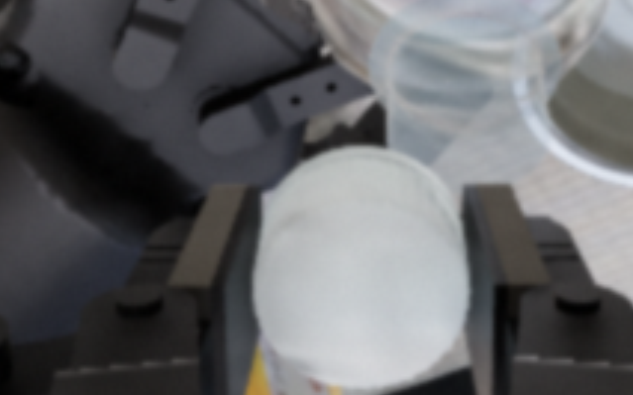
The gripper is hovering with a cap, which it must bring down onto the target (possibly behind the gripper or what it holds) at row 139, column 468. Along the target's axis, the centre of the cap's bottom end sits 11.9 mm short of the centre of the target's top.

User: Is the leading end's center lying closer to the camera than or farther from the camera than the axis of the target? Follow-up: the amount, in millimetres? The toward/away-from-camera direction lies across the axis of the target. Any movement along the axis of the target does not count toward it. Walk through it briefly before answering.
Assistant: Leading end at (362, 240), target at (468, 139)
Gap along the axis ≈ 11.9 mm
Pushed straight on, it lands at (364, 182)
Its miss has a component of 41.8 px farther from the camera
Scale that way ≈ 4.49 px/mm
Offset = 41.8 / 4.49 = 9.3 mm
Answer: Farther, 9.3 mm
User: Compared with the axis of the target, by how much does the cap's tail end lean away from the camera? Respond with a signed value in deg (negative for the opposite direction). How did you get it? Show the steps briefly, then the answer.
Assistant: If it were straight, the cap would be seen about 50° from end-on
It's seen about 28° from end-on
Its tail end leans 50 - 28 = 22° closer to the camera, so its leading end points farther from the camera
Answer: -22
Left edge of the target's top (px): (386, 140)
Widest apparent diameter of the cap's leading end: 202 px
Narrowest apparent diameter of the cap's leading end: 184 px
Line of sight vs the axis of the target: 45 degrees
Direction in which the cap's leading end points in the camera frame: [0.00, -0.29, 0.96]
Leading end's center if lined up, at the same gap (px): (472, 198)
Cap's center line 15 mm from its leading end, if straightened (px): (358, 325)
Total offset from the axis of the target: 18.8 mm
